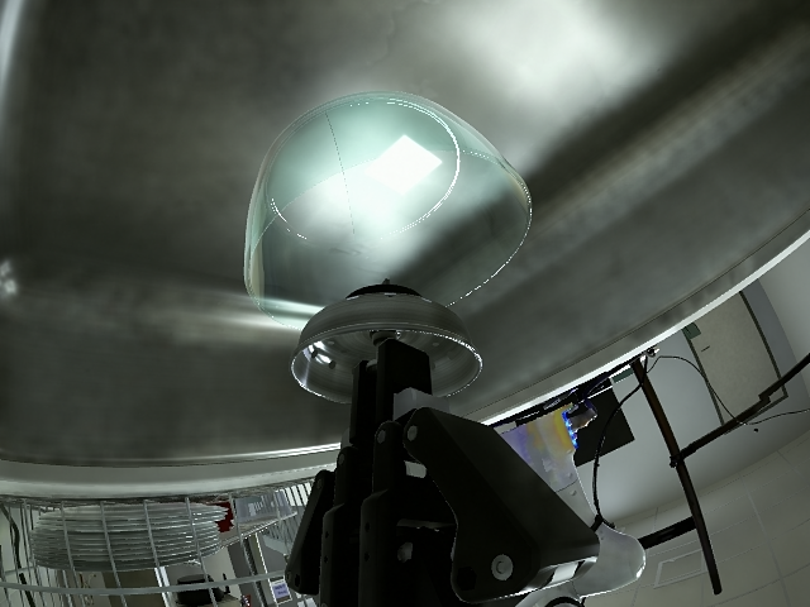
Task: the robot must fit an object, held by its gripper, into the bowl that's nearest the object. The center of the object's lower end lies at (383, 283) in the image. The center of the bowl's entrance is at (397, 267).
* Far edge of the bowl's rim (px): (412, 319)
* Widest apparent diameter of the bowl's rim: 289 px
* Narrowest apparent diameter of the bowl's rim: 162 px
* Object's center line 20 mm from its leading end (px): (384, 318)
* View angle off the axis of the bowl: 59°
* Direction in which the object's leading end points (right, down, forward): [-0.04, -0.82, 0.57]
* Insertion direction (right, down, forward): [-0.29, -0.86, 0.42]
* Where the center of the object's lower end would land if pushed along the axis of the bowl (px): (379, 270)
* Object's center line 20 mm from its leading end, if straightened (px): (395, 319)
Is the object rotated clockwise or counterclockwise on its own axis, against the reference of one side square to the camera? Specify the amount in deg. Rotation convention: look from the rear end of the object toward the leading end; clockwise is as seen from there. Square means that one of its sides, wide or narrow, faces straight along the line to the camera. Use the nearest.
Unclear from this view: somewhere between 34° clockwise and 3° counterclockwise. I'd look again from closer, or from another side.
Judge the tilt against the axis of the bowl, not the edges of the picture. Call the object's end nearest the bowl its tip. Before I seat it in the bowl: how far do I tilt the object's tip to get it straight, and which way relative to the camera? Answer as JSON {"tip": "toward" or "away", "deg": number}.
{"tip": "toward", "deg": 10}
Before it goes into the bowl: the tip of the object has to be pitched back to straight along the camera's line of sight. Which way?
Toward the lens
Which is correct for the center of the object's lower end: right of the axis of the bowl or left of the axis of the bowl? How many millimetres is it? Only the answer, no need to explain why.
8.8 mm left
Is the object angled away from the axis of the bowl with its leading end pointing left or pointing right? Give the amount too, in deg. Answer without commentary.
13° right
